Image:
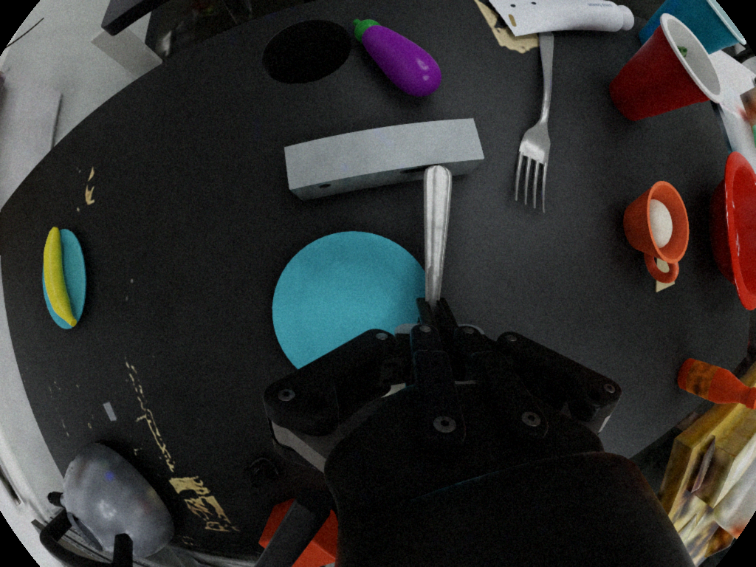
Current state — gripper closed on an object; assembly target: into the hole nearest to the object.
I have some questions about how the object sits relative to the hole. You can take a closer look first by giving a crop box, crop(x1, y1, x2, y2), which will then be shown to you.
crop(340, 110, 510, 280)
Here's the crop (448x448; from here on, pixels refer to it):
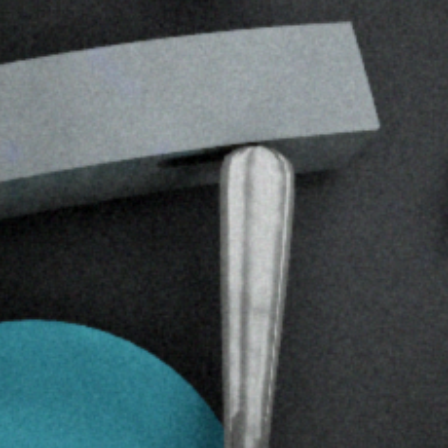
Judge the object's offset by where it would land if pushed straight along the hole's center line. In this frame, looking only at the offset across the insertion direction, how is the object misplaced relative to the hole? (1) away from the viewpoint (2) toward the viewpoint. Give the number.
2
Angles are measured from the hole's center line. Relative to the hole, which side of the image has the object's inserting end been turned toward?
Right
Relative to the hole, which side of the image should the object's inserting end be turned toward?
Left
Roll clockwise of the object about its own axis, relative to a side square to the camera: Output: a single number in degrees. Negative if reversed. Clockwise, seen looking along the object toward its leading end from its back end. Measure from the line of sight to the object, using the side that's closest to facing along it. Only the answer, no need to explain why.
+11
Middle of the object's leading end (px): (258, 147)
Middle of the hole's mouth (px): (211, 157)
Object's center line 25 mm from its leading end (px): (254, 262)
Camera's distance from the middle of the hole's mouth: 18.0 cm
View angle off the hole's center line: 73 degrees
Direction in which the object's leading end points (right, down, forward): [0.05, -0.99, -0.10]
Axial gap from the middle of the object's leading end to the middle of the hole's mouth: 2 mm
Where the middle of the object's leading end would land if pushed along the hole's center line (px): (256, 138)
